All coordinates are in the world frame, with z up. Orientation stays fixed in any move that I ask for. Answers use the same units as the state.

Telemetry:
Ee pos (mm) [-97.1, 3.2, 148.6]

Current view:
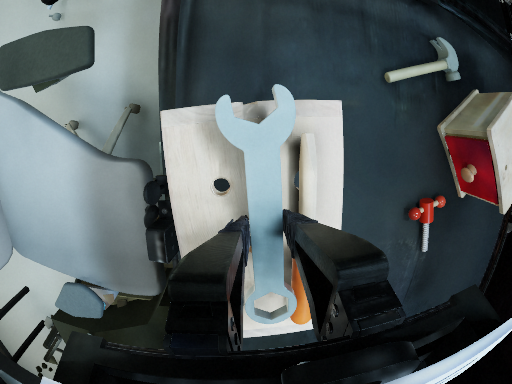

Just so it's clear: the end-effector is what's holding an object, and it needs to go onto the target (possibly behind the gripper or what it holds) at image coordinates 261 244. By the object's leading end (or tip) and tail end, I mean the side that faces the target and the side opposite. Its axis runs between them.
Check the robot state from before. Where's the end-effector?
[-97.1, 3.2, 148.6]
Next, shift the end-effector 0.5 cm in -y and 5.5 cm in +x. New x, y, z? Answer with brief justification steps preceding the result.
Now at [-97.1, 3.2, 148.6]
Move by [55.0, -5.0, 0.0]
x: -97.1 + 55.0 = -42.1
y: 3.2 - 5.0 = -1.8
z: 148.6 + 0.0 = 148.6
Final answer: [-42.1, -1.8, 148.6]
